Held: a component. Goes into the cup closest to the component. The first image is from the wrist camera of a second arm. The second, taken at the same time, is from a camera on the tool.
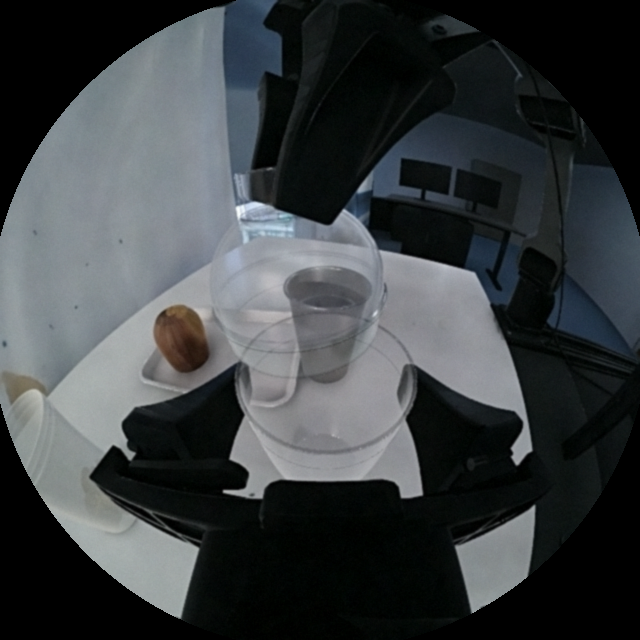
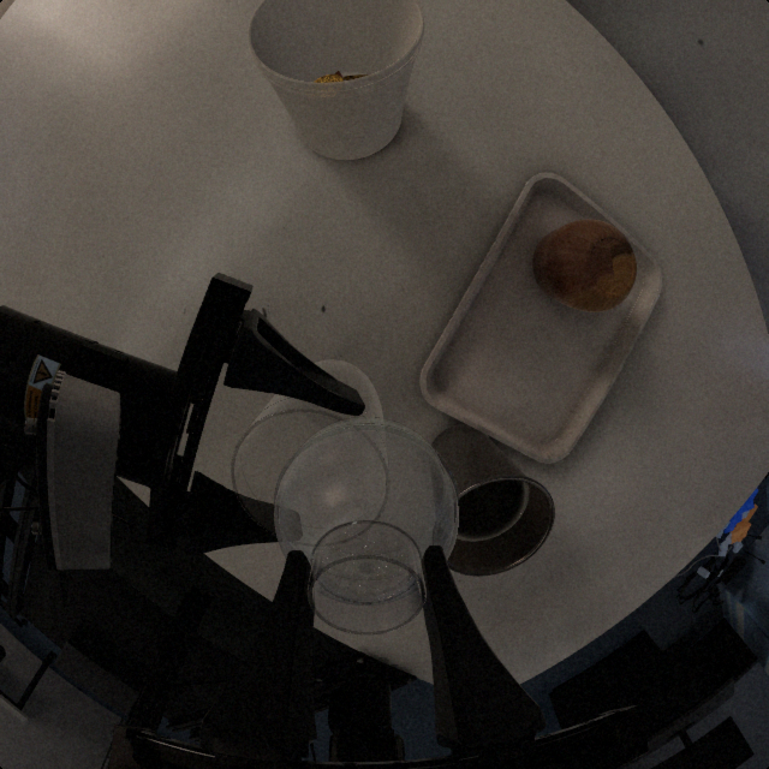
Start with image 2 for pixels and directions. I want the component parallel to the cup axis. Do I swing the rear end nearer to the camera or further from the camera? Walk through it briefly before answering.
If it were straight, the component would be seen about 33° from end-on
It's seen about 29° from end-on
Its rear end leans 33 - 29 = 4° nearer to the camera, so its leading end points further from the camera
Final answer: Further

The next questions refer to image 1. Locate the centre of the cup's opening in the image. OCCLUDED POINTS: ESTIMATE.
(326,365)

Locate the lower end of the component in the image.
(301,317)

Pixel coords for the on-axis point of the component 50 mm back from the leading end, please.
(290,225)

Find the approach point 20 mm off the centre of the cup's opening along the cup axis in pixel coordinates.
(327,332)

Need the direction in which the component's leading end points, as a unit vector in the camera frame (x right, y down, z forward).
[0.06, 0.78, 0.62]

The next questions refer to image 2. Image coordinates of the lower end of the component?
(366,492)

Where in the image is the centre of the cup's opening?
(308,485)

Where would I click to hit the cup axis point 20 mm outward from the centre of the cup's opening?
(302,506)

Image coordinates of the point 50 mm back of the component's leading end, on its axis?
(366,553)

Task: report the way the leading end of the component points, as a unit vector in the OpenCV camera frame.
[-0.04, -0.21, 0.98]

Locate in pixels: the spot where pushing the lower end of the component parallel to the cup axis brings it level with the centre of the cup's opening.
(366,485)

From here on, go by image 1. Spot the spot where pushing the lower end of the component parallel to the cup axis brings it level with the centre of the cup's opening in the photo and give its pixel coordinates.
(302,327)

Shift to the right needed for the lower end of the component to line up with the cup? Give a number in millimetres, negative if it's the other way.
11.8
